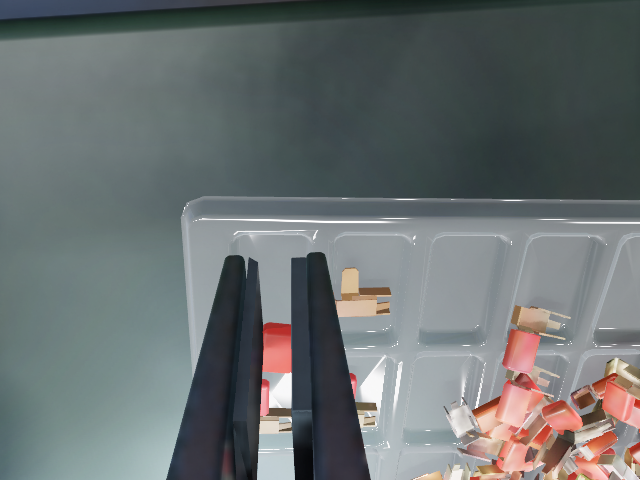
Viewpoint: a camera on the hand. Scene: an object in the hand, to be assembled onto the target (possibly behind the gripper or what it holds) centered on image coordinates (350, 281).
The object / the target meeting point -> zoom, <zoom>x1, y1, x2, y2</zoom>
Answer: <zoom>200, 160, 470, 430</zoom>
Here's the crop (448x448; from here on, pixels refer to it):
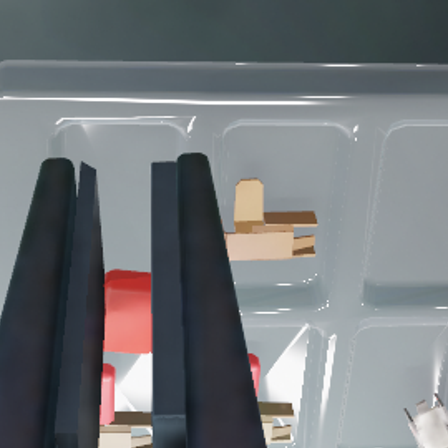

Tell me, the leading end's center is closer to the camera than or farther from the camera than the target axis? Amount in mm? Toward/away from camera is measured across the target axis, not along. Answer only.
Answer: Closer, 5.2 mm

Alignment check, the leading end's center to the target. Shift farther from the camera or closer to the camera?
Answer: Farther

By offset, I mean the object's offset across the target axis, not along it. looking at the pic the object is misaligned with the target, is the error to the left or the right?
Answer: to the left

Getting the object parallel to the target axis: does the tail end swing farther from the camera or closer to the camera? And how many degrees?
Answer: Closer, 0.9 degrees

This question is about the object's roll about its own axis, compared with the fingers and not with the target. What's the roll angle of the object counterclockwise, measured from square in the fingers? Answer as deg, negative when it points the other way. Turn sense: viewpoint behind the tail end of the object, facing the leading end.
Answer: -9.9

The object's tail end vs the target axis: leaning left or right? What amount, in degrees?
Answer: Left, 1.5 degrees
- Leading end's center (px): (130, 299)
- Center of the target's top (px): (249, 200)
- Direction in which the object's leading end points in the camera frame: [-0.04, -0.53, 0.85]
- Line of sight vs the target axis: 35.1 degrees

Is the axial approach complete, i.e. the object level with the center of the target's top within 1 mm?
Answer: No
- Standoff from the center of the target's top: 27.2 mm
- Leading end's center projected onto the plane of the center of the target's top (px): (128, 186)
